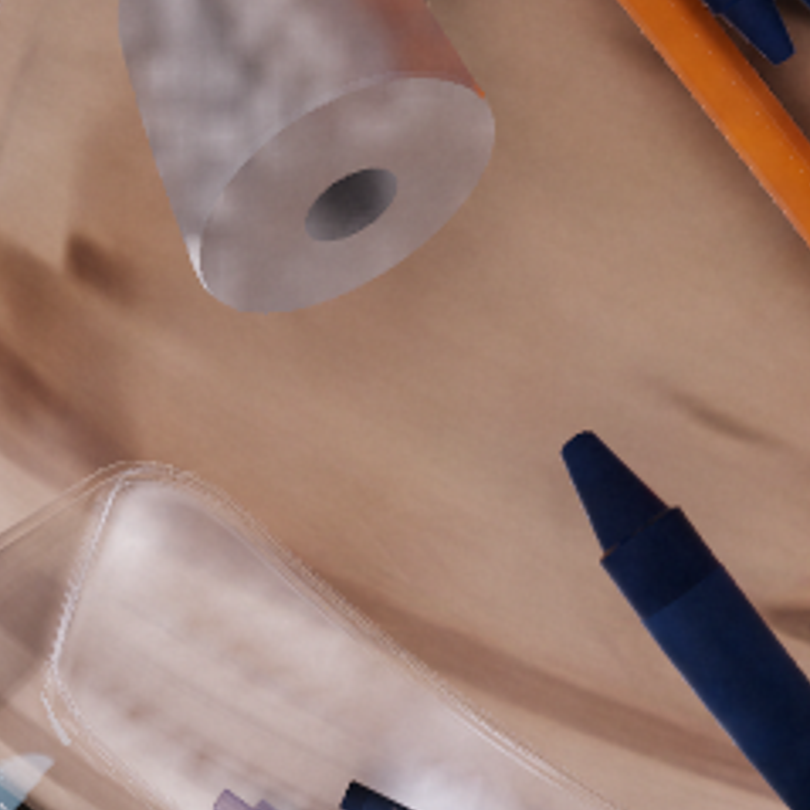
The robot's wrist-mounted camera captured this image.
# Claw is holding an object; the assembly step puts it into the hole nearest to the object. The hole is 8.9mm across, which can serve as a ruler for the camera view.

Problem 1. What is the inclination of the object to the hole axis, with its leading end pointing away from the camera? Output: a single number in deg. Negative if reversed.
-1.4

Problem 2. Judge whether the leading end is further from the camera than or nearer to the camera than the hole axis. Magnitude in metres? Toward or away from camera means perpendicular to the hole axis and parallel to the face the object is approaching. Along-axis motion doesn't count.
0.004 m further

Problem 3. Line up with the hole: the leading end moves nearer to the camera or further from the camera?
nearer

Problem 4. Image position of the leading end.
(574, 439)

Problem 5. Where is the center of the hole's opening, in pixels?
(351, 205)

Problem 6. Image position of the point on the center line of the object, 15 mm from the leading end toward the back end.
(680, 591)

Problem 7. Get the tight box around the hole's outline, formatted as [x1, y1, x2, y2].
[305, 168, 397, 241]

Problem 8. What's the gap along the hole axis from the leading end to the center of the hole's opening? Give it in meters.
0.027 m

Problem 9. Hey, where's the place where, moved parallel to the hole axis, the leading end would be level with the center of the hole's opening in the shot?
(419, 192)

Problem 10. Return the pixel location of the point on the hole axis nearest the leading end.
(509, 472)

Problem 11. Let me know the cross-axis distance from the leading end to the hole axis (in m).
0.007
